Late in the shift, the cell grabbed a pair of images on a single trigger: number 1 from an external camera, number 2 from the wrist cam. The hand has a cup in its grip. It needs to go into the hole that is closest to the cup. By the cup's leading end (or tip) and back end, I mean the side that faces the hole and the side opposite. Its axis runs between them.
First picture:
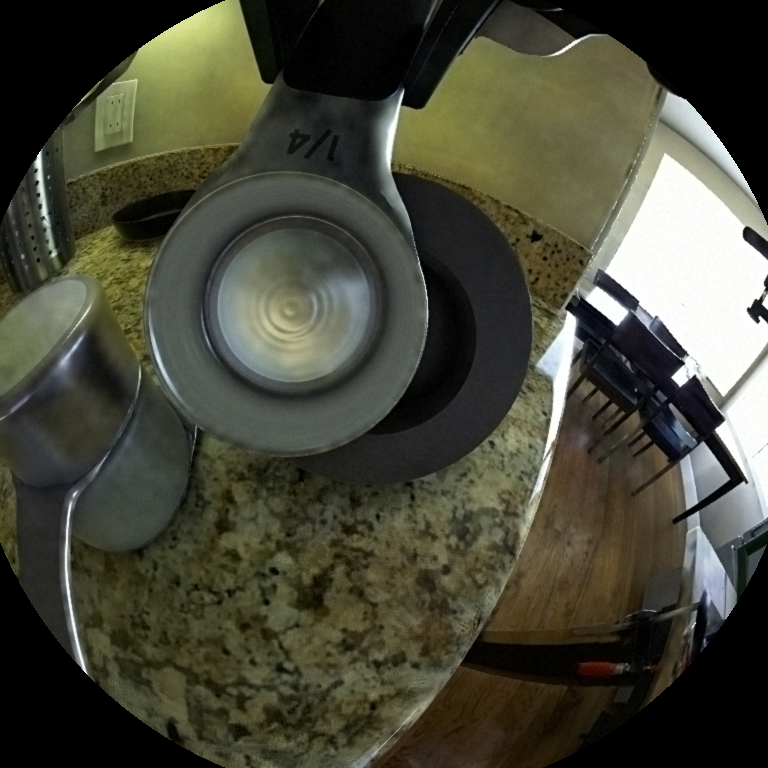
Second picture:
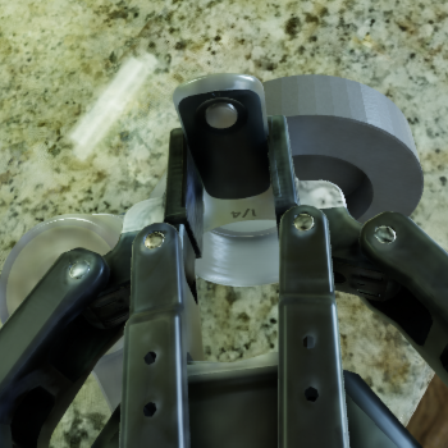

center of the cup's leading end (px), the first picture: (291, 307)
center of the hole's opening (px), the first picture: (379, 343)
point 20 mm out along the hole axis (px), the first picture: (384, 360)
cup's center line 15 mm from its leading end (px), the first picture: (281, 316)
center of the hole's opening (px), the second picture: (306, 198)
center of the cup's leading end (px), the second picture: (250, 206)
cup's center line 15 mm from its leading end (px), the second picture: (252, 234)
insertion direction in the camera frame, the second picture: [0.04, -0.72, 0.69]
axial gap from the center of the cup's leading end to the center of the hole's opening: 8.1 mm
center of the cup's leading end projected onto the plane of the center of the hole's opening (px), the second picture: (250, 192)
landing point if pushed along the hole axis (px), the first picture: (297, 305)
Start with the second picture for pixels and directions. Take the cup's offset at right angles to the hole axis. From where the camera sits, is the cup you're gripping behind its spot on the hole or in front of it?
In front
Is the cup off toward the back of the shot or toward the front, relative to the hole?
Toward the front
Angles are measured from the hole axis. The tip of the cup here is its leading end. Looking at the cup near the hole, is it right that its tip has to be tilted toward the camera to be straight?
No
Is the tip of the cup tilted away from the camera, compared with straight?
No
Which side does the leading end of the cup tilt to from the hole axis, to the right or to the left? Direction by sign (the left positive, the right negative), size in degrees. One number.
6
